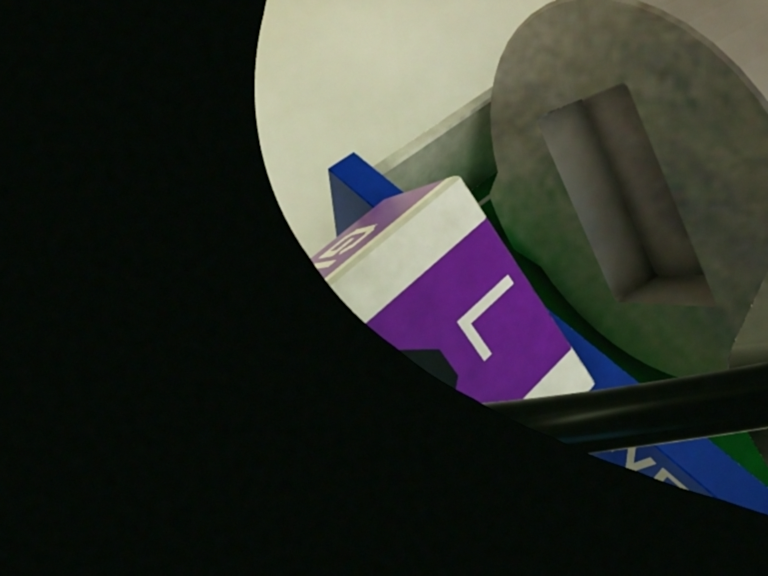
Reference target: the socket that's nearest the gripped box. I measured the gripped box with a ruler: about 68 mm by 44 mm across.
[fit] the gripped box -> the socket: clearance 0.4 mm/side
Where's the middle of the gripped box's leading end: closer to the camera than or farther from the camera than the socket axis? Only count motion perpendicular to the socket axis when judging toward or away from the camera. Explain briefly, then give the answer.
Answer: Leading end at (485, 285), socket at (619, 205)
Gap along the axis ≈ 52.4 mm
Pushed straight in, it lands at (621, 204)
Its miss has a component of 1.6 px closer to the camera
Scale that way ≈ 2.05 px/mm
Offset = 1.6 / 2.05 = 0.8 mm
Final answer: Closer

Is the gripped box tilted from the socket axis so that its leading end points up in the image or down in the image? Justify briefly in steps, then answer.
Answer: Leading end at (485, 285)
20 mm back along its center line: (436, 330)
If it were straight, that would be at (428, 319)
The difference has a component of 13.5 px down in the image
At about 3.66 px/mm, that's 13.5 / 3.66 = 3.7 mm
Its back end leans asin(3.7 / 20) = 11° that way, so its leading end points up in the image
Final answer: Up

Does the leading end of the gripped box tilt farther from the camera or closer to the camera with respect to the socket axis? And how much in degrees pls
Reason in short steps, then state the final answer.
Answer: Leading end at (485, 285)
20 mm back along its center line: (436, 330)
If it were straight, that would be at (428, 319)
The difference has a component of 0.9 px closer to the camera
At about 1.19 px/mm, that's 0.9 / 1.19 = 0.8 mm
Its back end leans asin(0.8 / 20) = 2° that way, so its leading end points farther from the camera
Final answer: 2 deg farther

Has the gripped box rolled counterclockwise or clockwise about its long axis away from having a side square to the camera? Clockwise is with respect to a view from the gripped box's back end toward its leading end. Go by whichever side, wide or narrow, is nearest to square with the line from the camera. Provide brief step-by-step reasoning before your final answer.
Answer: Across its leading end, its midline runs from (418, 186) to (547, 376)
Square to the camera, that would run from (404, 198) to (569, 374)
So it's rolled about 20° clockwise
Final answer: Clockwise

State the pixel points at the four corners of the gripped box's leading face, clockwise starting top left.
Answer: (385, 197), (460, 172), (598, 384), (504, 370)

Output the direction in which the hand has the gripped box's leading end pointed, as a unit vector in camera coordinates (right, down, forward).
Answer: [0.71, -0.61, 0.34]

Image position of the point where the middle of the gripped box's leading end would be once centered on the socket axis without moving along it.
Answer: (484, 286)
